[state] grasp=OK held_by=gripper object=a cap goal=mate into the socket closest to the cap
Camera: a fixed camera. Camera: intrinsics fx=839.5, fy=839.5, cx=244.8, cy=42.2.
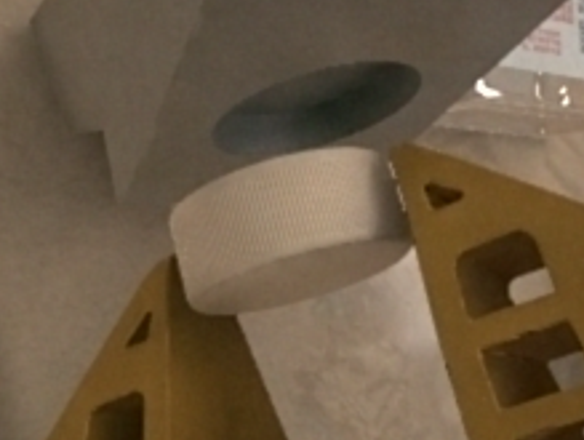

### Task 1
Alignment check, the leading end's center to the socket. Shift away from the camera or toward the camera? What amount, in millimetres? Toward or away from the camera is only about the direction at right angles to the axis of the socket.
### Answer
Away, 1.9 mm
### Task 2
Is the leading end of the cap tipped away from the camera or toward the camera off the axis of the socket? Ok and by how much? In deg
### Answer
Away, 2°
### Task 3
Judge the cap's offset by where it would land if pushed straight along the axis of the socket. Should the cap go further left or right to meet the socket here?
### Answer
right
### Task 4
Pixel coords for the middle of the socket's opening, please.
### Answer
[316, 112]
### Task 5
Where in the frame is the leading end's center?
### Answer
[280, 196]
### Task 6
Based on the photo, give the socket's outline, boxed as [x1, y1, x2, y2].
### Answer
[210, 60, 421, 156]
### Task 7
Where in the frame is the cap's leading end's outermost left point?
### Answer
[172, 227]
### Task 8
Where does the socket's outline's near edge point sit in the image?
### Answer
[308, 72]
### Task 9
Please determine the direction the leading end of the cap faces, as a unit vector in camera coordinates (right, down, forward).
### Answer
[-0.24, -0.85, 0.47]
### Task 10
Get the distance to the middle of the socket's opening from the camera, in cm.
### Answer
14.1 cm
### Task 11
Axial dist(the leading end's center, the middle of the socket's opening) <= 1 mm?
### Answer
No
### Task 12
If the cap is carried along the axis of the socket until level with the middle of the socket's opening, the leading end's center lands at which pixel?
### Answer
[260, 125]
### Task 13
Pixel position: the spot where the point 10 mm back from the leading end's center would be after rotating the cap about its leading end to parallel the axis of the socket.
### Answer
[297, 257]
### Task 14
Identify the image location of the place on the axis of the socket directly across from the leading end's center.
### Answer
[338, 182]
